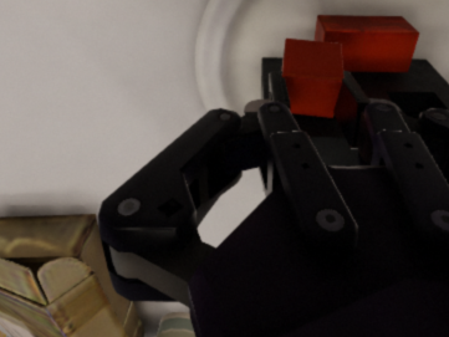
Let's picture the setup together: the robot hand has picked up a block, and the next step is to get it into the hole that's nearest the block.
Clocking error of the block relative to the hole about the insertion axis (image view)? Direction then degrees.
CW 6.7 deg

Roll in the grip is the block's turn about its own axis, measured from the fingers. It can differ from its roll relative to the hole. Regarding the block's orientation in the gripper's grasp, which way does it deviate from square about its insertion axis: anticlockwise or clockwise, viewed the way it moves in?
Clockwise

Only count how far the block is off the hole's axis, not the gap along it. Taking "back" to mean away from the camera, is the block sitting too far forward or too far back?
too far forward

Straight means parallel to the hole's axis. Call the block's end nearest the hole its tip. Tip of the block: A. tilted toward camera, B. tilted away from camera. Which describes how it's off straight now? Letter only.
B

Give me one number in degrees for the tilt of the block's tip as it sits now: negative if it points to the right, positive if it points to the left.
+3.8°

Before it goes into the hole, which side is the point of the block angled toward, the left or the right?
It's angled toward the left.

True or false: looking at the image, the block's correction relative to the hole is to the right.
True

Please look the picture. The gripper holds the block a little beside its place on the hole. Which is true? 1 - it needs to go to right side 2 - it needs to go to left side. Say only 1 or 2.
1
